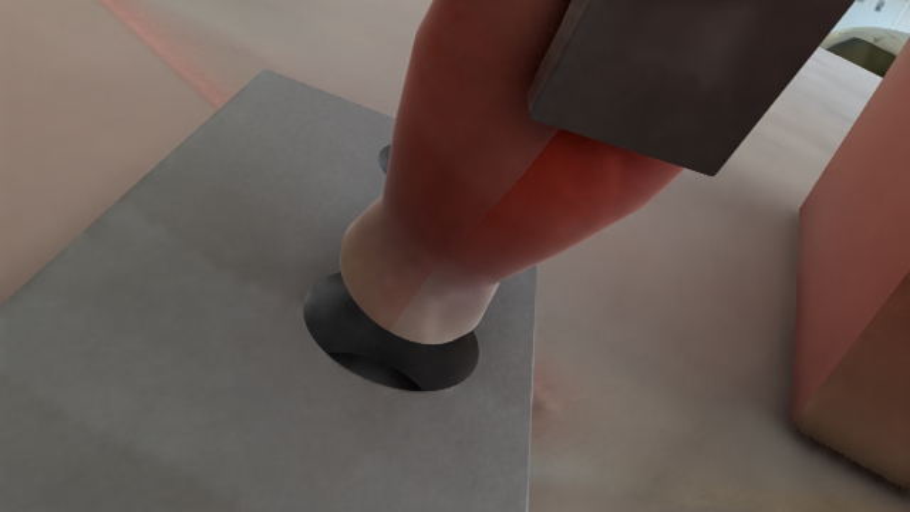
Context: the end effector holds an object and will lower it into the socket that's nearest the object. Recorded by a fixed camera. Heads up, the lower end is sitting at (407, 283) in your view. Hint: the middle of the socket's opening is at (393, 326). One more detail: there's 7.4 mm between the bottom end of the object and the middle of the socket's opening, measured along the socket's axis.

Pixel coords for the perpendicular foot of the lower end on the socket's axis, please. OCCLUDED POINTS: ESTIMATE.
(406, 293)
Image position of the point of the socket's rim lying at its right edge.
(479, 359)
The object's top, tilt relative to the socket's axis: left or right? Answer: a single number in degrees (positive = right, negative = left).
+12
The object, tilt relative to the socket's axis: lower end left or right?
left
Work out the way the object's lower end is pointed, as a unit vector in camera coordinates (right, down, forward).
[-0.50, 0.64, 0.58]
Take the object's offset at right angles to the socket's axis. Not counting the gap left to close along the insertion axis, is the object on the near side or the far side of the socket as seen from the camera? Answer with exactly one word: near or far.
far
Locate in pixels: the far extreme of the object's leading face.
(426, 241)
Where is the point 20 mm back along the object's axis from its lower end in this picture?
(466, 205)
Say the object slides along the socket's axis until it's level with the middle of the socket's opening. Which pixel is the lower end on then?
(394, 315)
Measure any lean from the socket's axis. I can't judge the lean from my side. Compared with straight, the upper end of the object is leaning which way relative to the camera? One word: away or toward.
toward
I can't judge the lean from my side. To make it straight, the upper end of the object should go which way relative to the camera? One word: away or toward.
away
